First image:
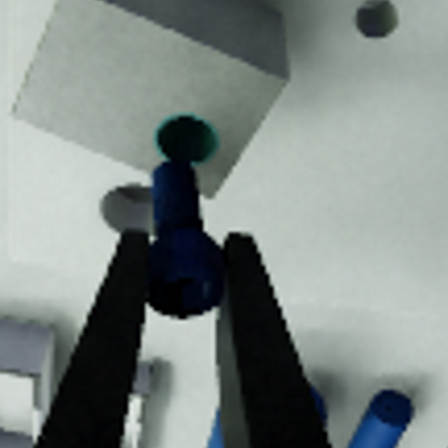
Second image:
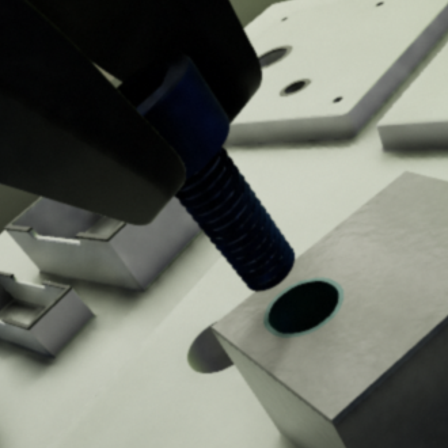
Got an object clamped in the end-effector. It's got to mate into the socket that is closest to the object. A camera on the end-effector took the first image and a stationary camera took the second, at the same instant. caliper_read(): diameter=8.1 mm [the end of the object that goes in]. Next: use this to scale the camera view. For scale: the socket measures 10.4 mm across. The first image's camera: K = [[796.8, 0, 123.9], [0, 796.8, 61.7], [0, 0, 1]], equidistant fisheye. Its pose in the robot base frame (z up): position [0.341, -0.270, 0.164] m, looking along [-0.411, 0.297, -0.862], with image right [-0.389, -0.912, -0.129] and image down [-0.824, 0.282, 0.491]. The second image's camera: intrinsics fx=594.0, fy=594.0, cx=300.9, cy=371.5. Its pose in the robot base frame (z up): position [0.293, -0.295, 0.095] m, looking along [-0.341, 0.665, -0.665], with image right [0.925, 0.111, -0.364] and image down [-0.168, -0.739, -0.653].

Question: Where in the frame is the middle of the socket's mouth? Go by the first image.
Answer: (186, 140)
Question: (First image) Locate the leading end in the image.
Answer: (173, 175)
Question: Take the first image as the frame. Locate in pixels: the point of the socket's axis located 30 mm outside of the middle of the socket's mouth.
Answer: (172, 255)
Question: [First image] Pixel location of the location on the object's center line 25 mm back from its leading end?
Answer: (184, 277)
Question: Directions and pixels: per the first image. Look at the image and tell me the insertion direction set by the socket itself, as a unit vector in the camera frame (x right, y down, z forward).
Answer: [0.13, -0.49, 0.86]
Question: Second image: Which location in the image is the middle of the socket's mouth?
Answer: (303, 306)
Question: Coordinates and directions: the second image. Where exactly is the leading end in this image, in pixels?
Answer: (271, 269)
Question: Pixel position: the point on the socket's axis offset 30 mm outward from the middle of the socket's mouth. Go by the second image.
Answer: (199, 99)
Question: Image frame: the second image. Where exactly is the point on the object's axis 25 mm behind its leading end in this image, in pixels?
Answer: (159, 118)
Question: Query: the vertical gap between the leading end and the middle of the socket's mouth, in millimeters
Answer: 4.9 mm
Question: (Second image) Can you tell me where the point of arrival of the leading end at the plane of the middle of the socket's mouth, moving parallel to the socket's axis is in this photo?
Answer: (284, 295)
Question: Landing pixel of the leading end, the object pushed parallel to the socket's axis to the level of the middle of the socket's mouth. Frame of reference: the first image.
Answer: (175, 158)
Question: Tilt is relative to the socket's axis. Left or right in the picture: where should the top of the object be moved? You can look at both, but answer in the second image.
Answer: Right
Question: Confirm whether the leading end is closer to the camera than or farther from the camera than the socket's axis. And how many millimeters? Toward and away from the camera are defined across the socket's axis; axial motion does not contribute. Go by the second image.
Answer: Farther, 4.3 mm
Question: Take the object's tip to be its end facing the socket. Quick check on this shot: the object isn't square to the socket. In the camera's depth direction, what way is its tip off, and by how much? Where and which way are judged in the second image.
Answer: Away from the camera, 5°
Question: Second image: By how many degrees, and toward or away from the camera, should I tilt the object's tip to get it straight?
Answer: 5 degrees, toward the camera.
